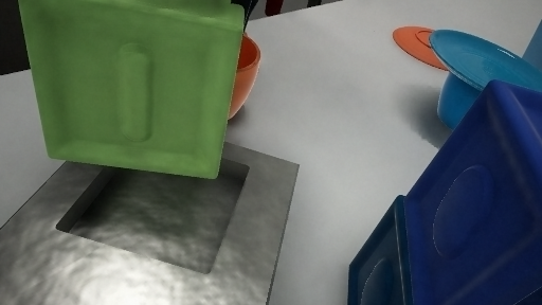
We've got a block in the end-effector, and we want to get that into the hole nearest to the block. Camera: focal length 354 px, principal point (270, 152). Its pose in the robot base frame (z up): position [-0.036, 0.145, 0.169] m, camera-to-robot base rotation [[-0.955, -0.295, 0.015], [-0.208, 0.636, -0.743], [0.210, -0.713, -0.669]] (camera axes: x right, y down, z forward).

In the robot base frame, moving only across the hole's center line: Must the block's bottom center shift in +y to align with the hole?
Yes
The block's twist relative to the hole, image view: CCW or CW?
CCW
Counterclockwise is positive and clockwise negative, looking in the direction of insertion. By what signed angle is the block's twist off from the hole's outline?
+13°
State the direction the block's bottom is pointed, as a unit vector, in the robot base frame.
[-0.02, 0.12, -0.99]
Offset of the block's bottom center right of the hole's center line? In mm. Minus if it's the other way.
-5
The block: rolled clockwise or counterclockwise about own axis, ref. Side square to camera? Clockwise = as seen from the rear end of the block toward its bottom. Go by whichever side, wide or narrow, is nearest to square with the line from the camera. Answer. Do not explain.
Clockwise
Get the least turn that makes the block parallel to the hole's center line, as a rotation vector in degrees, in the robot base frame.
[-7, -1, 0]
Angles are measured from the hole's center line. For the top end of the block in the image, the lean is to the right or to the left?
right
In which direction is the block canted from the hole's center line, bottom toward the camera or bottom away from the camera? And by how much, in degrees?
Toward, 7°
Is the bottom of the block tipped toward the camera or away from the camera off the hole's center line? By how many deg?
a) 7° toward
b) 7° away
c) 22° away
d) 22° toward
a
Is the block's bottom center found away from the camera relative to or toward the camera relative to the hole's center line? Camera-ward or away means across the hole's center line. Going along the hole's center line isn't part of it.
Away
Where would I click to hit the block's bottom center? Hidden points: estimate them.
(153, 127)
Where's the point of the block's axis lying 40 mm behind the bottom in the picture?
(156, 25)
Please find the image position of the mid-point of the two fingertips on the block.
(155, 63)
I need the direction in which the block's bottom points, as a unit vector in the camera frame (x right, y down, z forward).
[-0.21, 0.79, 0.57]
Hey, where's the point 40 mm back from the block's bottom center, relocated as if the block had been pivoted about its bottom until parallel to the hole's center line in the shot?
(151, 31)
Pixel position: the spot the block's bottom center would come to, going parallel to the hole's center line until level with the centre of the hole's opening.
(153, 161)
